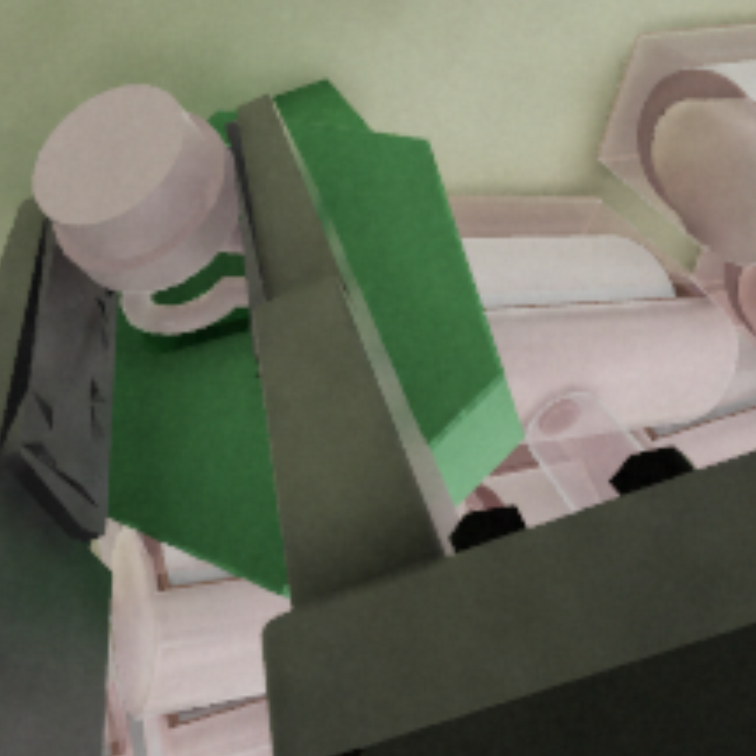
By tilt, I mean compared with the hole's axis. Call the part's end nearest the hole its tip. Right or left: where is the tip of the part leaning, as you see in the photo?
right
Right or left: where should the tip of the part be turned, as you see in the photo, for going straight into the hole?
left
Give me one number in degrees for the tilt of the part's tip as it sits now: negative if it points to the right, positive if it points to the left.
-2°
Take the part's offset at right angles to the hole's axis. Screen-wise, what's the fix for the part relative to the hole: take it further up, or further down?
Take it further up on the screen.
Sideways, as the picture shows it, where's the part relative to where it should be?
Too far right
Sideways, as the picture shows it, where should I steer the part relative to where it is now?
Further left
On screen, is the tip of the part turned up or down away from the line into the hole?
down
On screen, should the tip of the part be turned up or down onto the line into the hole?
up
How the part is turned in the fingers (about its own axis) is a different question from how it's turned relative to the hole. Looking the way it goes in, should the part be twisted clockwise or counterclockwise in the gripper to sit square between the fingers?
It should be twisted counterclockwise in the gripper.
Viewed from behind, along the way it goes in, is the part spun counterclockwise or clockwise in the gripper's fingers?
clockwise
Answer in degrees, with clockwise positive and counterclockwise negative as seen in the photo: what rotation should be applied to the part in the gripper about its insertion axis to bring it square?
-6°
